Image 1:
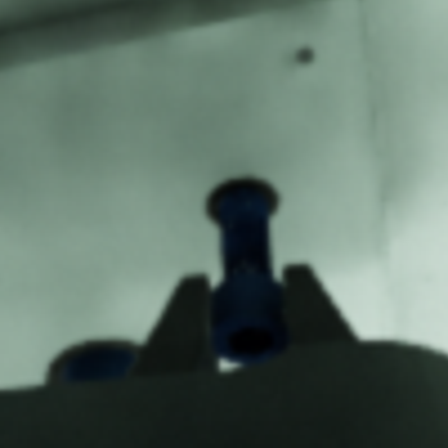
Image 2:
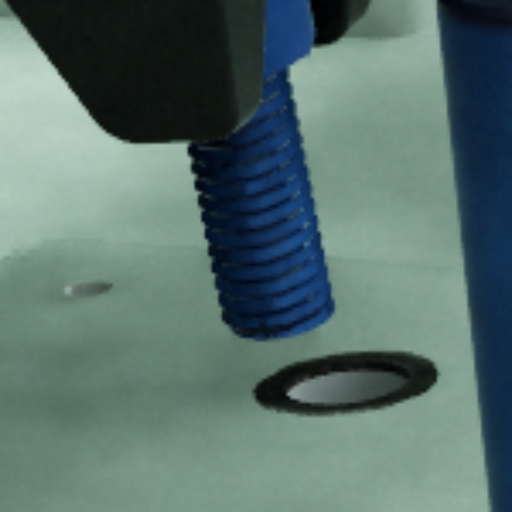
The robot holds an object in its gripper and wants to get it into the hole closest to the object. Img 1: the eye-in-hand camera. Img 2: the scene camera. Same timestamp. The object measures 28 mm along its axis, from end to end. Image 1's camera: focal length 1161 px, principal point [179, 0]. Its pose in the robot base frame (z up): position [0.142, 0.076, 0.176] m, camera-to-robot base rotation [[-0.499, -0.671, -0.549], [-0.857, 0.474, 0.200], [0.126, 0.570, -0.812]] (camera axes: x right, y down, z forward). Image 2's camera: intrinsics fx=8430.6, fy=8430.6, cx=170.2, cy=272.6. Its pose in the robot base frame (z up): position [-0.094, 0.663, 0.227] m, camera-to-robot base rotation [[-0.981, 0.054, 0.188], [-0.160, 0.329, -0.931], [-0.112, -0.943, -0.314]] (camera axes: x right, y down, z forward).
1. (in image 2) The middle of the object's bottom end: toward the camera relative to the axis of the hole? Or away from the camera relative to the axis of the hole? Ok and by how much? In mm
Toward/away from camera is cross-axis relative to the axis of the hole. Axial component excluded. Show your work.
Image 2: leading end at [279, 315], hole at [346, 382]
Image 1: leading end at [243, 203], hole at [242, 203]
Let g be the gap along the axis, d the offset away from image 2's camera, and s the offset to the right in image 2
s ≈ -4.1 mm
In image 2 it looks 5.1 mm out along the axis: 0.94 g + 0.33 d = 5.1
In image 1 it looks 0.1 mm across the axis (right is positive): 0.87 d + 0.49 s = 0.1
Solving: g = 4.6 mm, d = 2.4 mm
=> Away, 2.4 mm
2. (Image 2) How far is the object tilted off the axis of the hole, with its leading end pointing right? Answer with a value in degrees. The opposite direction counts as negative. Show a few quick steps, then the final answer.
Leading end at [279, 315]
10 mm back along its center line: [253, 185]
If it were straight, that would be at [263, 178]
The difference has a component of 11.0 px left
At about 14.6 px/mm, that's 11.0 / 14.6 = 0.8 mm
Its tail end leans asin(0.8 / 10) = 5° that way, so its leading end points right
=> 5
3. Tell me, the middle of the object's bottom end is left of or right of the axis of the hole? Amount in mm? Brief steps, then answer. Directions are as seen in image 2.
Leading end at [279, 315], hole at [346, 382]
Gap along the axis ≈ 4.5 mm
Pushed straight in, it lands at [286, 377]
Its miss has a component of 59.6 px left
Scale that way ≈ 14.5 px/mm
Offset = 59.6 / 14.5 = 4.1 mm
=> Left, 4.1 mm
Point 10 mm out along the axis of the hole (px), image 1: [253, 247]
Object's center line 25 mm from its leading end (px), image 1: [250, 326]
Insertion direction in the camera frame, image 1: [-0.13, -0.57, 0.81]
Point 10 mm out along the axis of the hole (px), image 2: [331, 245]
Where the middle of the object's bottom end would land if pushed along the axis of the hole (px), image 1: [238, 184]
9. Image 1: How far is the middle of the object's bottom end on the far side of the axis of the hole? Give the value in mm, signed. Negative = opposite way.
-4.8
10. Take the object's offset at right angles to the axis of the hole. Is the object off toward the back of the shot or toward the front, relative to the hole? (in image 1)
Toward the front
